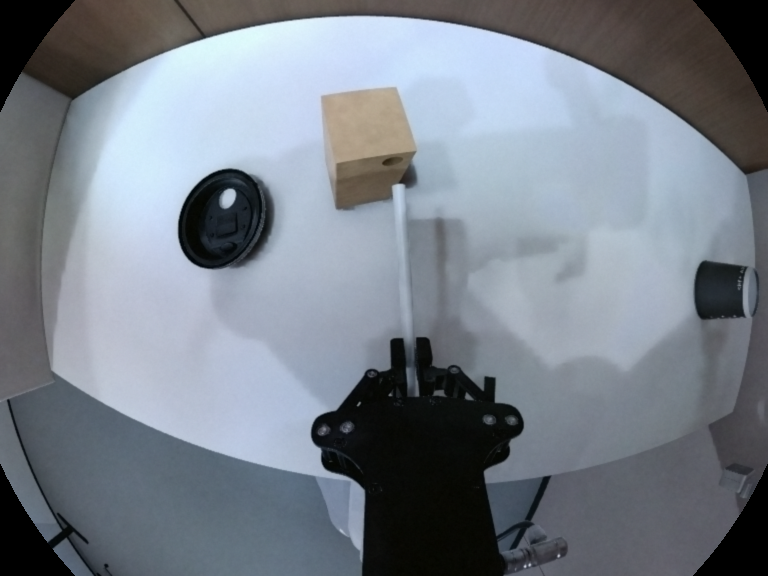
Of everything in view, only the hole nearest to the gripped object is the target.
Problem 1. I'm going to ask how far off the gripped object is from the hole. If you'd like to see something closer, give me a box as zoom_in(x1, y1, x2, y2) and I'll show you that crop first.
zoom_in(340, 140, 440, 240)
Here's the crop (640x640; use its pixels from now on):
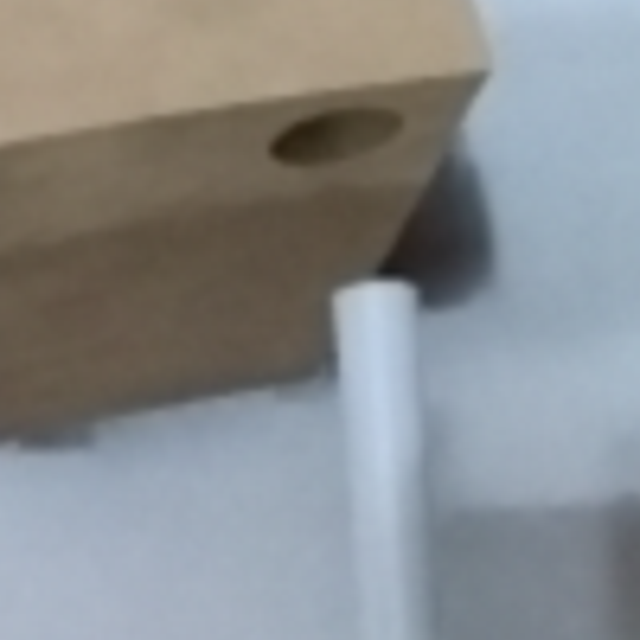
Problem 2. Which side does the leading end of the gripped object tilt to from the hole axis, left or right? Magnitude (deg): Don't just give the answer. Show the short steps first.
Leading end at (375, 292)
20 mm back along its center line: (389, 507)
If it were straight, that would be at (430, 499)
The difference has a component of 41.5 px left
At about 11.18 px/mm, that's 41.5 / 11.18 = 3.7 mm
Its back end leans asin(3.7 / 20) = 11° that way, so its leading end points right
So: right, 11°
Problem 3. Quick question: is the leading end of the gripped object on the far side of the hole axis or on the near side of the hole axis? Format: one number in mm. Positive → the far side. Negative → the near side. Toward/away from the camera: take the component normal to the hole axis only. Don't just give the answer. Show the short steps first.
Leading end at (375, 292), hole at (336, 136)
Gap along the axis ≈ 13.4 mm
Pushed straight in, it lands at (340, 162)
Its miss has a component of 26.0 px to the far side
Scale that way ≈ 4.03 px/mm
Offset = 26.0 / 4.03 = 6.5 mm
So: 6.5
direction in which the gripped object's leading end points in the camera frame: [-0.06, -0.99, -0.10]
